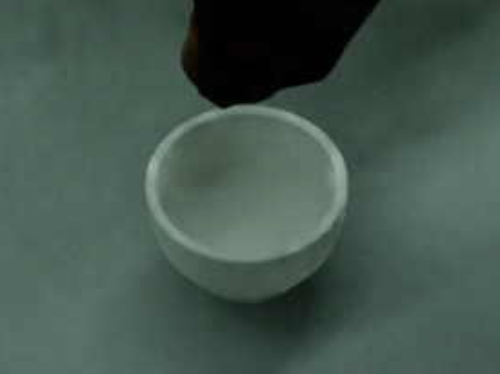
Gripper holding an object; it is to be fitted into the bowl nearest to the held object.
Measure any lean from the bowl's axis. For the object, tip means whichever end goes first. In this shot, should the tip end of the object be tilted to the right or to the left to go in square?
It should be tilted to the right.
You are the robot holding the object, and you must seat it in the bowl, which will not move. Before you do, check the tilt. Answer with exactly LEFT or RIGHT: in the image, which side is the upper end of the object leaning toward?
RIGHT
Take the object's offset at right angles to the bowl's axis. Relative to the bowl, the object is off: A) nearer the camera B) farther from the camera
A
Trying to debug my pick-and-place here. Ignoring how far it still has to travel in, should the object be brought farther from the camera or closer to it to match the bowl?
Farther
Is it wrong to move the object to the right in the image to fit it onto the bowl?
No
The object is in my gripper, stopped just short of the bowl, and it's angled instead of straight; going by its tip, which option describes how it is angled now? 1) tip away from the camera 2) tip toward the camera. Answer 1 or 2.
2
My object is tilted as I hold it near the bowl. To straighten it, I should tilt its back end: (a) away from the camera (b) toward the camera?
b
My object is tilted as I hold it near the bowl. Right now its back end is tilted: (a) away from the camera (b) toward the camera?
a
